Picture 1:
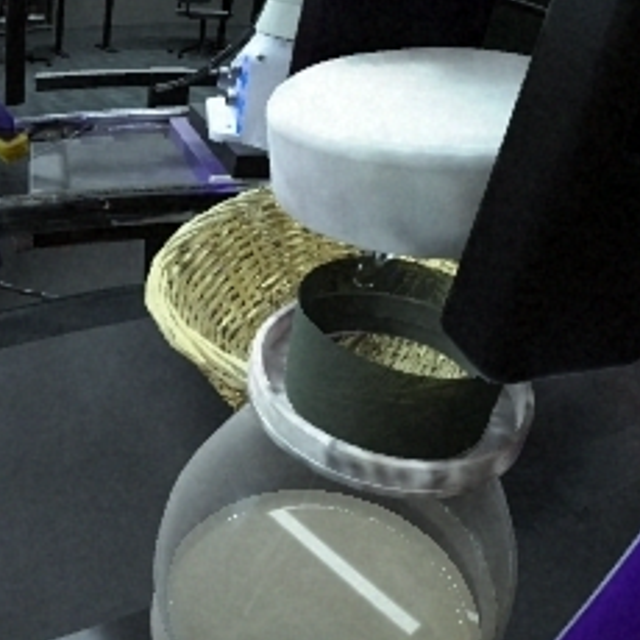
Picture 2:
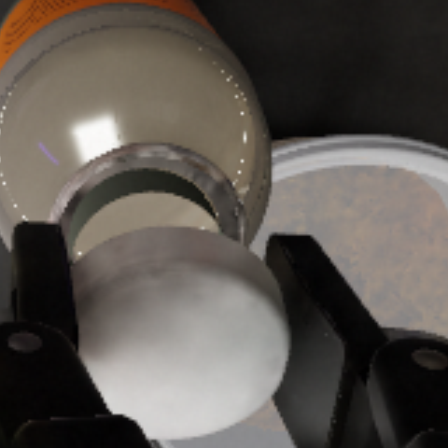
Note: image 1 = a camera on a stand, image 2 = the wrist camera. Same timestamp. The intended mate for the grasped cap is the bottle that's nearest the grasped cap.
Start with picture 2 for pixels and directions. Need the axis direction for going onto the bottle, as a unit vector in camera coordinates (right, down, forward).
[0.04, -0.37, 0.93]
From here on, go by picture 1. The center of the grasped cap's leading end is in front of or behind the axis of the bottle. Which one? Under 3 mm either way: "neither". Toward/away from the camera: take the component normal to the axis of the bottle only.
neither
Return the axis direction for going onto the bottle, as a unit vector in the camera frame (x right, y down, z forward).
[-0.20, 0.70, 0.69]
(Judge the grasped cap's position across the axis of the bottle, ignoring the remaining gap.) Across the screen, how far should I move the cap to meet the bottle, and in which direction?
0.7 mm to the right
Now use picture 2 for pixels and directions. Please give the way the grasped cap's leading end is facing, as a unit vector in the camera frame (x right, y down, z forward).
[0.05, -0.61, 0.79]
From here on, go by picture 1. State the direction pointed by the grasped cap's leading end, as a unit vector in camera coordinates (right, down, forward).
[0.04, 0.62, 0.78]
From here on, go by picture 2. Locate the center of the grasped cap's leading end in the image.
[165, 317]
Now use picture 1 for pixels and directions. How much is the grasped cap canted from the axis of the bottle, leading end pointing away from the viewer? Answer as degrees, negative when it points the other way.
10
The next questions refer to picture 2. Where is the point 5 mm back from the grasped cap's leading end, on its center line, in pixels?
[167, 340]
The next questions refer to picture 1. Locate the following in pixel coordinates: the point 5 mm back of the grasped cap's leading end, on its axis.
[452, 125]
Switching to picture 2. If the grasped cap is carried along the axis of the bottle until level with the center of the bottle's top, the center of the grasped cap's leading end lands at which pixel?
[149, 253]
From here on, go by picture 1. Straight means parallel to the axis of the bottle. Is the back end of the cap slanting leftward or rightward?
It slants leftward.
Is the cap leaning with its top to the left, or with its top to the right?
Top to the left
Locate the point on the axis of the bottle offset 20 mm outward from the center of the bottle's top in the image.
[446, 209]
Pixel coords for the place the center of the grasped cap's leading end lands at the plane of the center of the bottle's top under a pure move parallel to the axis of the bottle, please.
[394, 363]
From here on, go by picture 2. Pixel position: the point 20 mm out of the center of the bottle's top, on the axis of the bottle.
[163, 300]
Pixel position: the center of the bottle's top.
[150, 248]
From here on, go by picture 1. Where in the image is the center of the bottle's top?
[400, 363]
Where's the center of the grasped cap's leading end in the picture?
[450, 171]
